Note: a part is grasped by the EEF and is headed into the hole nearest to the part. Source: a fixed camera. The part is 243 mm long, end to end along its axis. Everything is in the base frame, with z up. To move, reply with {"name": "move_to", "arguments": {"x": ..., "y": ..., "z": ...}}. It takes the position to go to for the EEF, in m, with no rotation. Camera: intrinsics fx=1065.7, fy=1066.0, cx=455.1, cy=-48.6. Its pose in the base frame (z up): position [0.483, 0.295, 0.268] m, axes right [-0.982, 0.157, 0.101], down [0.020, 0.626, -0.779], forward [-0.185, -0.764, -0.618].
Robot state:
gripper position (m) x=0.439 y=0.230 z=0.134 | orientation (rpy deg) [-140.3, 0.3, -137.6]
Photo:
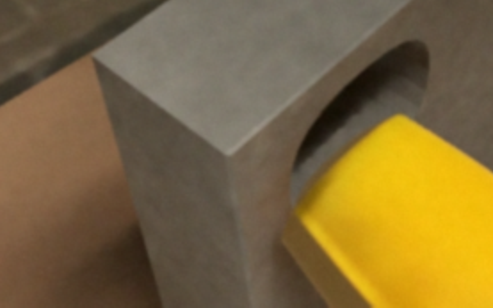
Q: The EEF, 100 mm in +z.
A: {"name": "move_to", "arguments": {"x": 0.439, "y": 0.230, "z": 0.234}}

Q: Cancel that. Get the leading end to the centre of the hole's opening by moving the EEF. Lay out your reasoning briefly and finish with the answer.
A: Now at x=0.439 y=0.230 z=0.134
Move by x=-0.006 y=-0.009 z=-0.003
x: 0.439 - 0.006 = 0.433
y: 0.230 - 0.009 = 0.221
z: 0.134 - 0.003 = 0.131
Answer: {"name": "move_to", "arguments": {"x": 0.433, "y": 0.221, "z": 0.131}}
